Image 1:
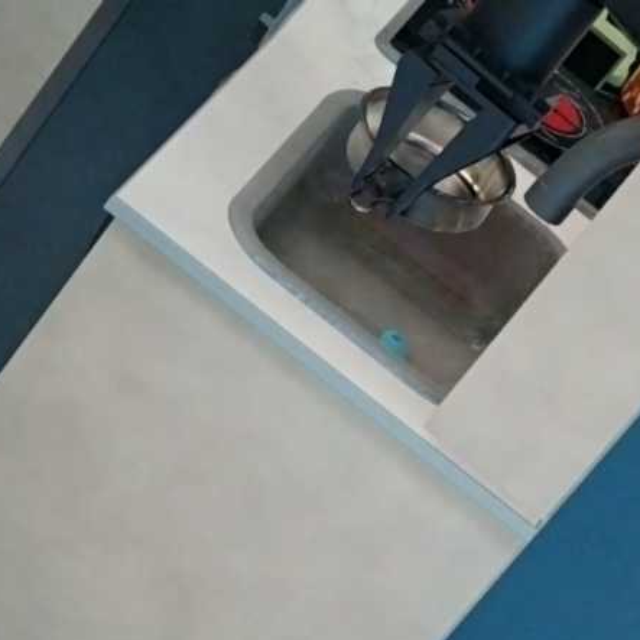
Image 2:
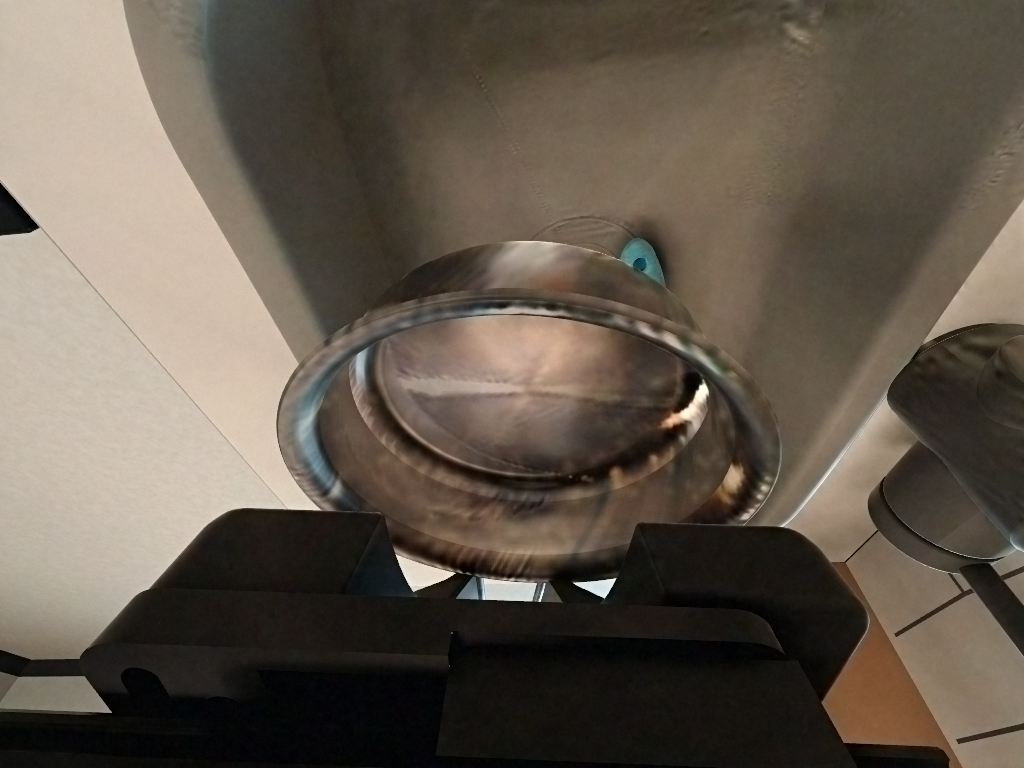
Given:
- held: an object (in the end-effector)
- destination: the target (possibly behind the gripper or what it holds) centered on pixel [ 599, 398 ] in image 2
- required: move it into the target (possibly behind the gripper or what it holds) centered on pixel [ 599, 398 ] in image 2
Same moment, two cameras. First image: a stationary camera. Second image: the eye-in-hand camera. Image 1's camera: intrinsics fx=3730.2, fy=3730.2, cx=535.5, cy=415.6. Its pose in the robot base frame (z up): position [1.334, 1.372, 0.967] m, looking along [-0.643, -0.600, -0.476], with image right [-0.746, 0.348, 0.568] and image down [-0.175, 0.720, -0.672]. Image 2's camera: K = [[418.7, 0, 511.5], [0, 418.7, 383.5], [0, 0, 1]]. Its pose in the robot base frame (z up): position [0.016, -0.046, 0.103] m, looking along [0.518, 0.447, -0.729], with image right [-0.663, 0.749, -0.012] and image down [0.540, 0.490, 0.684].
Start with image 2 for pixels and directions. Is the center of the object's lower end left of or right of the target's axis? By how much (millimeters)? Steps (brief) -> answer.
Leading end at [526, 390], target at [599, 398]
Gap along the axis ≈ 16.4 mm
Pushed straight in, it lands at [525, 351]
Its miss has a component of 67.8 px left
Scale that way ≈ 3.29 px/mm
Offset = 67.8 / 3.29 = 20.6 mm
Final answer: Left, 20.6 mm
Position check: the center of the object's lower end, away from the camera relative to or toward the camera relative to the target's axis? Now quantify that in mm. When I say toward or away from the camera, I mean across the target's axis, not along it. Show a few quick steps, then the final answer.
Image 2: leading end at [526, 390], target at [599, 398]
Image 1: leading end at [412, 185], target at [416, 244]
Let g be the gap along the axis, d the offset away from image 2's camera, and s the offset to the right in image 2
s ≈ -20.6 mm
In image 2 it looks -5.5 mm out along the axis: 0.72 g + 0.69 d + 0.07 s = -5.5
In image 1 it looks 24.4 mm out along the axis: 0.89 g - 0.46 d + 0.04 s = 24.4
Solving: g = 16.4 mm, d = -23.0 mm
Final answer: Toward, 23.0 mm
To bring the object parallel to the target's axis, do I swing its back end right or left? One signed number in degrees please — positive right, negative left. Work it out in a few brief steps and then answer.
Leading end at [526, 390]
30 mm back along its center line: [517, 492]
If it were straight, that would be at [527, 490]
The difference has a component of 11.1 px left
At about 4.71 px/mm, that's 11.1 / 4.71 = 2.4 mm
Its back end leans asin(2.4 / 30) = 5° that way, so its leading end points right
Final answer: 5
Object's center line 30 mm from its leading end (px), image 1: [438, 145]
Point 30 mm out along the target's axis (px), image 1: [446, 206]
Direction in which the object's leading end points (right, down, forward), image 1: [-0.50, 0.71, 0.50]
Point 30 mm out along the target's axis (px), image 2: [615, 478]
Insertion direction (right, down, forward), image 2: [0.01, -0.68, 0.73]
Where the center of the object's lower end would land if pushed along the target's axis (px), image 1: [396, 205]
